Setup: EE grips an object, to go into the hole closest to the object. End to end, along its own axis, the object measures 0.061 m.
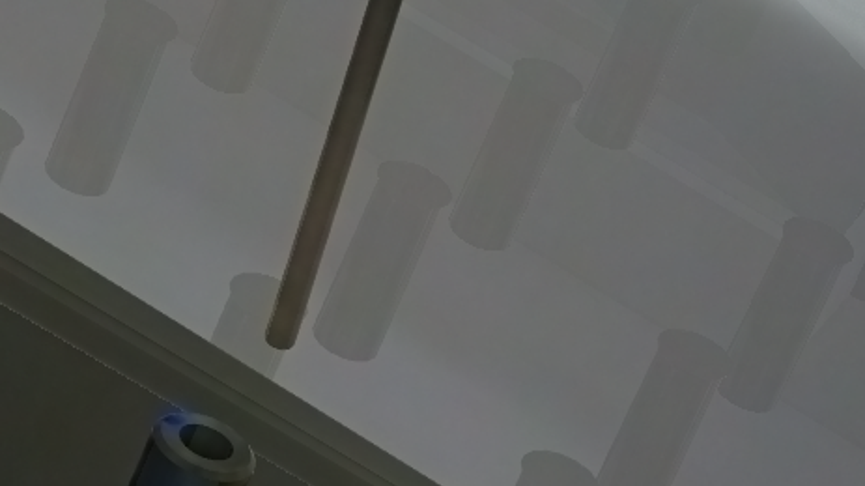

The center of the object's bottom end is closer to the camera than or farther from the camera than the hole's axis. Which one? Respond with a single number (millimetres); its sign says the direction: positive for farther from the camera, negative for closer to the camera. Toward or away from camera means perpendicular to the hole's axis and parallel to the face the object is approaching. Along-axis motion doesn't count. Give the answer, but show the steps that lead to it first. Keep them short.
Bottom at (278, 342), hole at (206, 442)
Gap along the axis ≈ 7.2 mm
Pushed straight in, it lands at (239, 431)
Its miss has a component of 23.1 px farther from the camera
Scale that way ≈ 8.35 px/mm
Offset = 23.1 / 8.35 = 2.8 mm
Answer: 2.8
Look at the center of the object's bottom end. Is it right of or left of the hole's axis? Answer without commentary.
Right
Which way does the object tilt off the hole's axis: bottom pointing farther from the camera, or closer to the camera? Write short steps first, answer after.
If it were straight, the object would be seen about 59° from end-on
It's seen about 62° from end-on
Its rear end leans 62 - 59 = 3° farther from the camera, so its bottom points closer to the camera
Answer: Closer
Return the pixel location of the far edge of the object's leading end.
(281, 336)
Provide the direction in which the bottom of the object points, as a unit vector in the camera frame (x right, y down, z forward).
[-0.26, 0.85, 0.46]
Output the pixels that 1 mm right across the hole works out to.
15.8
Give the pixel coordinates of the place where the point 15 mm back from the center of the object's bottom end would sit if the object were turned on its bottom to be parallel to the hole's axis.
(362, 151)
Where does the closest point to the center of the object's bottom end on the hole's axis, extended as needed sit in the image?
(245, 352)
